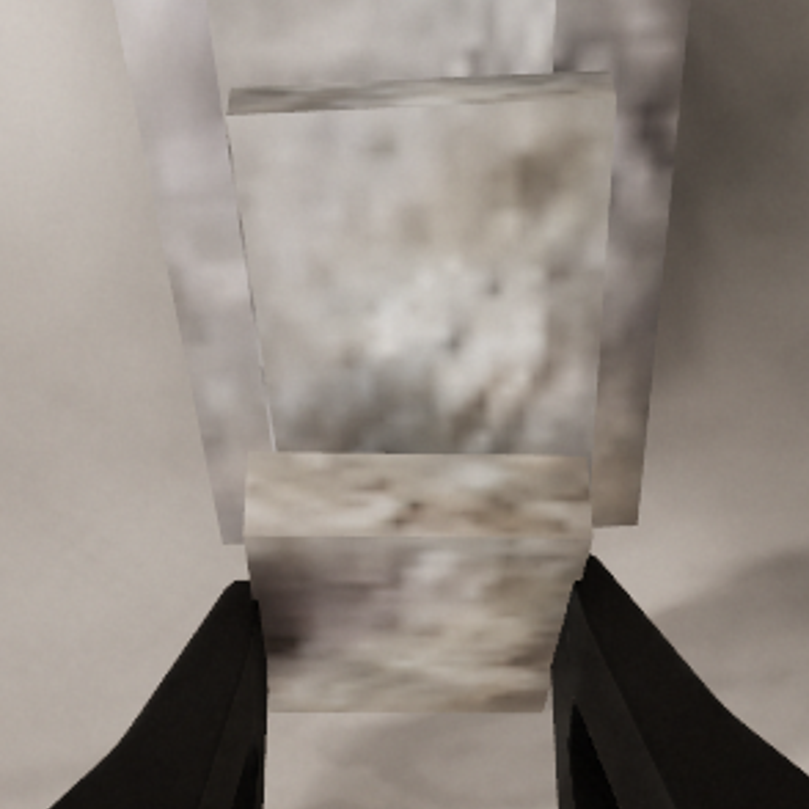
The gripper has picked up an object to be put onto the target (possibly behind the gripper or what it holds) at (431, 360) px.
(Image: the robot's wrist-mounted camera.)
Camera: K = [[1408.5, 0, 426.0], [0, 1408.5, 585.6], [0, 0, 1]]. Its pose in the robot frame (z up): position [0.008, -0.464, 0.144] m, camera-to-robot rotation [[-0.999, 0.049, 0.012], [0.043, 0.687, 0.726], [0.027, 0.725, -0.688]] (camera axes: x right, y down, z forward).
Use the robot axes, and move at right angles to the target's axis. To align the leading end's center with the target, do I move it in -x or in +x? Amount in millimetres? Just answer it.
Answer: -x, 3 mm

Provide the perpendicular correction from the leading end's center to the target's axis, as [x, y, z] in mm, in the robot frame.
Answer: [-3.0, -17.4, 0.0]

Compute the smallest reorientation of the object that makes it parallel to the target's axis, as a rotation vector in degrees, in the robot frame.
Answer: [15, -1, 0]

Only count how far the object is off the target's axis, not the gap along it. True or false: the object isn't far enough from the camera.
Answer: False

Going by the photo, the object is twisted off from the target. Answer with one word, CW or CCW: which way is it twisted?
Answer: CW

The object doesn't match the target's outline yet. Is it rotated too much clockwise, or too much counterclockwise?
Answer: It's rotated too much clockwise.

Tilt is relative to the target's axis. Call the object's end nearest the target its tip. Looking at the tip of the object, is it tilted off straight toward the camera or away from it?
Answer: Toward
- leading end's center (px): (411, 559)
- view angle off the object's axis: 61°
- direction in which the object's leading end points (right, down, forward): [-0.01, -0.88, 0.47]
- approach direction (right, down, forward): [-0.03, -0.73, 0.69]
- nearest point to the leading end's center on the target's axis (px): (434, 424)
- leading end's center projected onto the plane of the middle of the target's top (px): (409, 495)
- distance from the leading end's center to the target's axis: 18 mm
